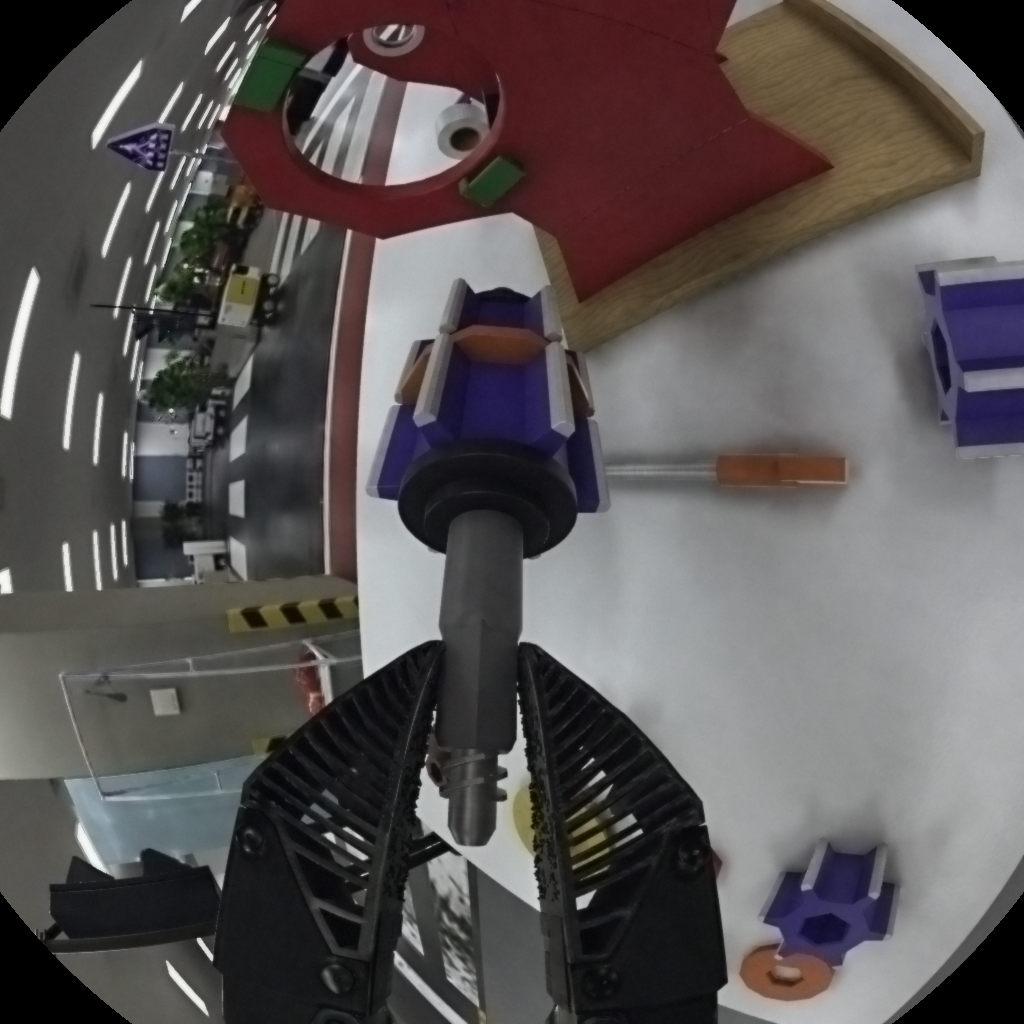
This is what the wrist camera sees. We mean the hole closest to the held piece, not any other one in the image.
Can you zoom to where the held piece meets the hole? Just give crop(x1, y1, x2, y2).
crop(240, 20, 690, 470)
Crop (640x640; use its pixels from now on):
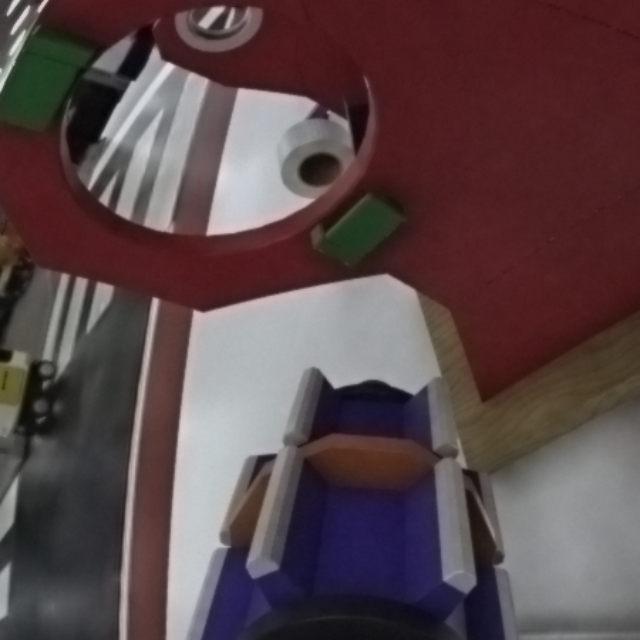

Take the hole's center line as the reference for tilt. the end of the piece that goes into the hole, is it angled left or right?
right

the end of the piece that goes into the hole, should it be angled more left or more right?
left

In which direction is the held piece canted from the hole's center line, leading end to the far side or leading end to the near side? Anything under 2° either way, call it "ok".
Far side

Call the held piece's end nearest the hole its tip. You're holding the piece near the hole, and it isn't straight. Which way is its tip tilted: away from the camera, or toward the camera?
away
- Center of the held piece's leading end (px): [373, 401]
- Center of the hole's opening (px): [320, 170]
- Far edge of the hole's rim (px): [323, 185]
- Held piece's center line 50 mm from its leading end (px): [367, 475]
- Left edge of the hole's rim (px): [299, 174]
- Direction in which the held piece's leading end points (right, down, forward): [0.02, -0.80, 0.60]
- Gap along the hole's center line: 160 mm
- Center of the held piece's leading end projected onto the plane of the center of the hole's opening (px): [319, 169]
